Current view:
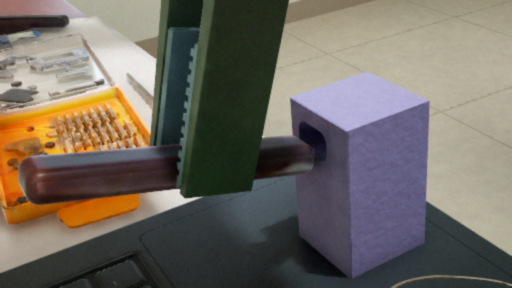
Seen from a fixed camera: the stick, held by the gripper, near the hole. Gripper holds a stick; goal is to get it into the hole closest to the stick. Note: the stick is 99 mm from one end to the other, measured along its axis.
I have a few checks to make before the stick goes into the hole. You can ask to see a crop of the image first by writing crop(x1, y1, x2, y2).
crop(250, 110, 360, 220)
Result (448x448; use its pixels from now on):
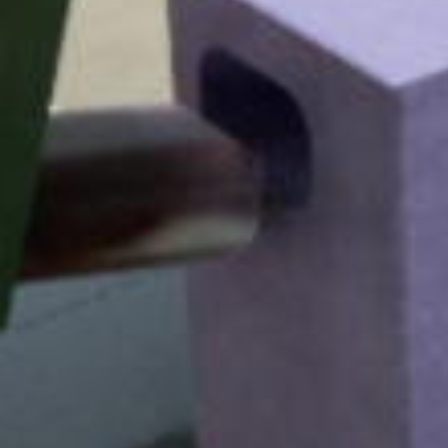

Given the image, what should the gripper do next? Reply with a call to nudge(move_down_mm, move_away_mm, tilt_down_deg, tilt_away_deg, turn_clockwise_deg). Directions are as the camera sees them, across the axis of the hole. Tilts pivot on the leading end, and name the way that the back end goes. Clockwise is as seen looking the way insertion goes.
nudge(-3.3, -4.3, 12, 8, 0)

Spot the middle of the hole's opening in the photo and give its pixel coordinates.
(254, 126)

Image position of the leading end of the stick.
(226, 177)

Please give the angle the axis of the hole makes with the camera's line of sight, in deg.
61°

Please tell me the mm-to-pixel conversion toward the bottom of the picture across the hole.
11.5

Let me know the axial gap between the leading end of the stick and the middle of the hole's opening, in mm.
2.0 mm

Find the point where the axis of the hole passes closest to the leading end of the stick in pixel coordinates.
(235, 133)

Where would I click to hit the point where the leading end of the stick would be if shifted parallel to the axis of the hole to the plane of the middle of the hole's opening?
(245, 169)

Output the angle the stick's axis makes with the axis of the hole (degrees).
15°
